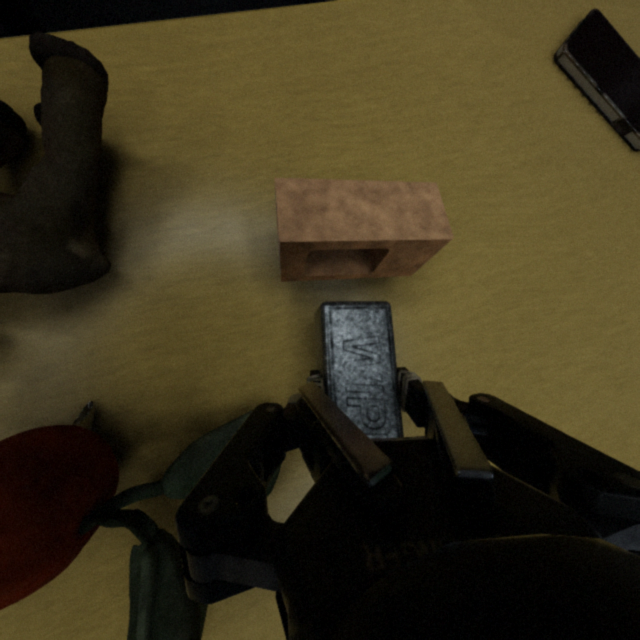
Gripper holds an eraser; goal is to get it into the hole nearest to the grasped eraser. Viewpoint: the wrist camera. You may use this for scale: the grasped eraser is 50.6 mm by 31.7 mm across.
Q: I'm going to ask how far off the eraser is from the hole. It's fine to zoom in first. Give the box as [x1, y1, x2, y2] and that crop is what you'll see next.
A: [250, 190, 510, 450]
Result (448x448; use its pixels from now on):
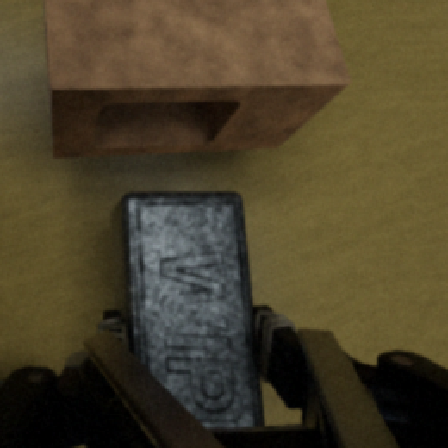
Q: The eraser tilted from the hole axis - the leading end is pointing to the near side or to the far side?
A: near side
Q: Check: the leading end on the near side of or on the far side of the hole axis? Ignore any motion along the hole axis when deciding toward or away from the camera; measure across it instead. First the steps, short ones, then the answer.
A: Leading end at [172, 198], hole at [162, 126]
Gap along the axis ≈ 22.9 mm
Pushed straight in, it lands at [165, 149]
Its miss has a component of 22.8 px to the far side
Scale that way ≈ 1.08 px/mm
Offset = 22.8 / 1.08 = 21.1 mm
=> far side
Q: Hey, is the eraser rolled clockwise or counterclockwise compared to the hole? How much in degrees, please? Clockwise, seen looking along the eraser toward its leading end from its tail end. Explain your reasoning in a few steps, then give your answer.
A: Across its leading end, its midline runs from [117, 198] to [225, 197]
Matched to the hole, that would run from [117, 199] to [226, 197]
So it's rolled about 2° clockwise
=> 2° clockwise
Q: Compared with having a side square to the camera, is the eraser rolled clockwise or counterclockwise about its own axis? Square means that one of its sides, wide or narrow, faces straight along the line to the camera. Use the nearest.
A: clockwise
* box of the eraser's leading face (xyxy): [111, 189, 241, 205]
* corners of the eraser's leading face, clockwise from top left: [124, 190], [241, 189], [211, 204], [111, 205]
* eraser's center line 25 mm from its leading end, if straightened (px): [182, 255]
